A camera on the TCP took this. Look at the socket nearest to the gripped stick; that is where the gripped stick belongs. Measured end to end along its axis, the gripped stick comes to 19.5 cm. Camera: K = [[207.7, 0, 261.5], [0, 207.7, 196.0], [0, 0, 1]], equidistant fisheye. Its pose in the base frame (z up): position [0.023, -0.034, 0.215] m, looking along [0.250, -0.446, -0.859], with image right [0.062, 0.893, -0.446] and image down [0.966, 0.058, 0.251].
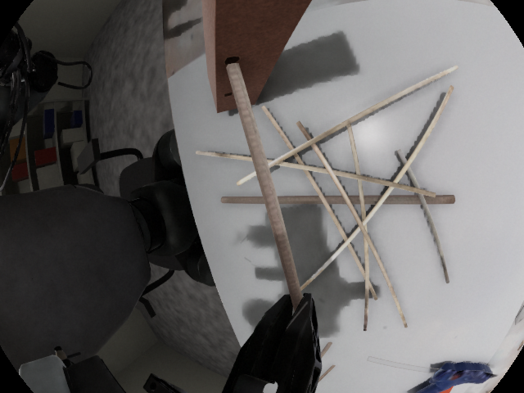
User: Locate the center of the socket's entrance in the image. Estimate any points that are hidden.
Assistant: (232,60)

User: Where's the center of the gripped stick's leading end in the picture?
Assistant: (232,66)

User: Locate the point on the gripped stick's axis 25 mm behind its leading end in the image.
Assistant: (245,110)

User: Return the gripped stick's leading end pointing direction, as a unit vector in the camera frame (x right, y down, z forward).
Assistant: [-0.27, -0.95, -0.14]

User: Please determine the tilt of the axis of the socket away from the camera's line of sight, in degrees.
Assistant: 60

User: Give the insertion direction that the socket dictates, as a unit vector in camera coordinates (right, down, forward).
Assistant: [-0.26, -0.95, -0.14]

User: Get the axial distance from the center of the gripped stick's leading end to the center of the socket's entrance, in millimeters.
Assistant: 2

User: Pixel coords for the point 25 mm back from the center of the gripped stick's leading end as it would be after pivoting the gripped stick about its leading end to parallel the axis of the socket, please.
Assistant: (245,110)

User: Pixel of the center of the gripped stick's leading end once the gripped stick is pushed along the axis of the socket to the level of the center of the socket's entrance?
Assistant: (231,63)

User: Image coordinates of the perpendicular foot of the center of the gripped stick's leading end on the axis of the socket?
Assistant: (232,63)

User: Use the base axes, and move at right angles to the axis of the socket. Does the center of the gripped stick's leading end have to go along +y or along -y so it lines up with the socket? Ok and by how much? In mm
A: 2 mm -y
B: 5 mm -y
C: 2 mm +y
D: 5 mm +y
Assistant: C

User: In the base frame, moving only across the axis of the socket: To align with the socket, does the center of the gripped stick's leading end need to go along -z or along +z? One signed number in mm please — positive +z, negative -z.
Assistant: +2

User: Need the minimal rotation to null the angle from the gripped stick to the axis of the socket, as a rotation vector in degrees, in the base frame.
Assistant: [0, 0, 0]

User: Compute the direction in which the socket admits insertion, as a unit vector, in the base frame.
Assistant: [-0.97, -0.23, 0.00]

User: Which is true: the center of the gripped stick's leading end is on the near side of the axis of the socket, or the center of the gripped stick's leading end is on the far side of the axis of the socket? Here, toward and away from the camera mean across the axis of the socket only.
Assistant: far side

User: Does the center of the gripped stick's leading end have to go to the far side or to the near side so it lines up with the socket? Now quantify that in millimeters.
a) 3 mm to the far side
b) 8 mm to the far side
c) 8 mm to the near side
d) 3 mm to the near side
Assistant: d
